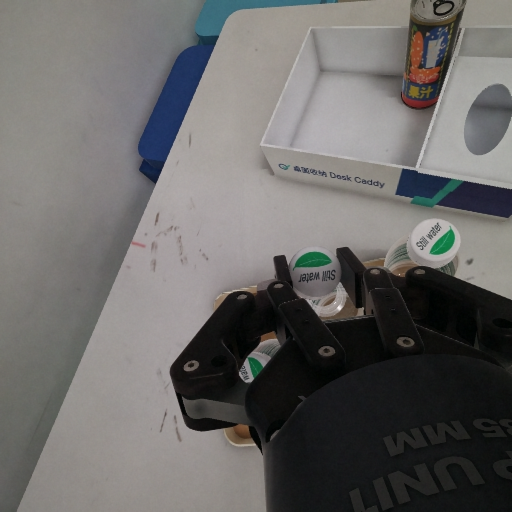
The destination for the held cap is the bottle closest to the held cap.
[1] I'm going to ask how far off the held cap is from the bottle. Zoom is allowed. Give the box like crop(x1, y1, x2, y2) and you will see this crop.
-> crop(260, 230, 370, 340)
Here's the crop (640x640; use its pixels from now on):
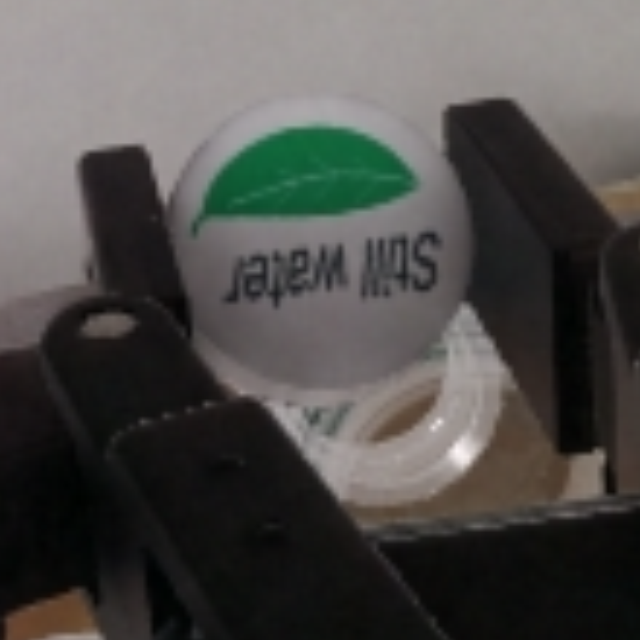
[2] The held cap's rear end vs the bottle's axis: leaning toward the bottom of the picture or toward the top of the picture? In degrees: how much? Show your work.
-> Lower end at [304, 260]
10 mm back along its center line: [314, 245]
If it were straight, that would be at [288, 237]
The difference has a component of 8.9 px toward the bottom of the picture
At about 9.19 px/mm, that's 8.9 / 9.19 = 1.0 mm
Its rear end leans asin(1.0 / 10) = 6° that way, so its lower end points toward the top of the picture
=> 6° down
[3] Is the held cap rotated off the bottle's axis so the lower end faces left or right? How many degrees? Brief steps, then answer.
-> Lower end at [304, 260]
10 mm back along its center line: [314, 245]
If it were straight, that would be at [288, 237]
The difference has a component of 25.2 px right
At about 9.52 px/mm, that's 25.2 / 9.52 = 2.6 mm
Its rear end leans asin(2.6 / 10) = 15° that way, so its lower end points left
=> 15° left
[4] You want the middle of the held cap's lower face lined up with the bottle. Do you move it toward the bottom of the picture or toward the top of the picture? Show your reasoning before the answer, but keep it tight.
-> Lower end at [304, 260], bottle at [359, 358]
Gap along the axis ≈ 35.0 mm
Pushed straight on, it lands at [350, 325]
Its miss has a component of 33.6 px toward the top of the picture
Scale that way ≈ 7.8 px/mm
Offset = 33.6 / 7.8 = 4.3 mm
=> Down
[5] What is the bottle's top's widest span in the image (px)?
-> 205
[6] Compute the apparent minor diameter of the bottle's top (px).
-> 198
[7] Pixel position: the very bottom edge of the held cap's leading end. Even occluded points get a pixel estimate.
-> [310, 408]
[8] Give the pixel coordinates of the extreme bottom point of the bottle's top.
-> [365, 460]
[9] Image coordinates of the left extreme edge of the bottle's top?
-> [258, 365]
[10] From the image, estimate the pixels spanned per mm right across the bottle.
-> 8.0
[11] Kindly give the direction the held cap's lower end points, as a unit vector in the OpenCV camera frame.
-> [0.06, 0.21, 0.98]
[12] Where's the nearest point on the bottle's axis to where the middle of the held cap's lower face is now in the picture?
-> [313, 297]
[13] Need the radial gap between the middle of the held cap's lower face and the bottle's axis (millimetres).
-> 4.4
